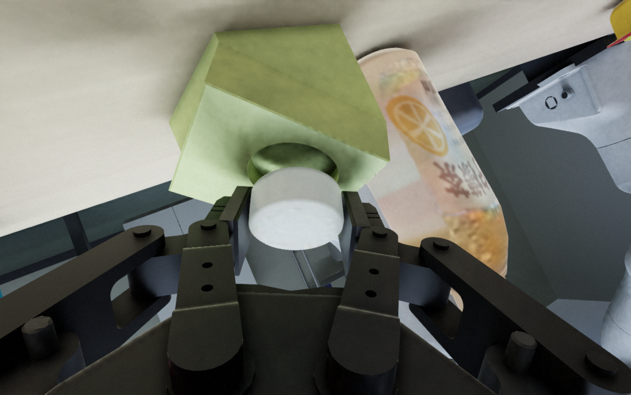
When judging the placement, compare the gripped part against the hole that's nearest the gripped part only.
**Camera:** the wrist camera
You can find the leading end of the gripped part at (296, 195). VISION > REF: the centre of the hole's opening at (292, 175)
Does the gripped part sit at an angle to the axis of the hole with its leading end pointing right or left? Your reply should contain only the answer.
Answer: left
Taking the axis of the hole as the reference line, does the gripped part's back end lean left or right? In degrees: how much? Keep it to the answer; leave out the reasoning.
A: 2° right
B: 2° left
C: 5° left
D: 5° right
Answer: D
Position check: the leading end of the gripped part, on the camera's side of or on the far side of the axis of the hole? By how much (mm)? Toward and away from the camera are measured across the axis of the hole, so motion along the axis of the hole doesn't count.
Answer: far side, 3.5 mm
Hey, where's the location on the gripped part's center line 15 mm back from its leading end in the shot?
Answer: (296, 224)
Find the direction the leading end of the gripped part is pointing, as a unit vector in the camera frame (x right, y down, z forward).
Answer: [-0.04, -0.80, 0.59]
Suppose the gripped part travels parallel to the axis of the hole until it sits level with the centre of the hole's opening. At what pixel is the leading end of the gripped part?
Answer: (297, 180)
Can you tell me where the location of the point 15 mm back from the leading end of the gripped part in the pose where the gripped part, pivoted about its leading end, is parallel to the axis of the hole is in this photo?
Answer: (293, 225)
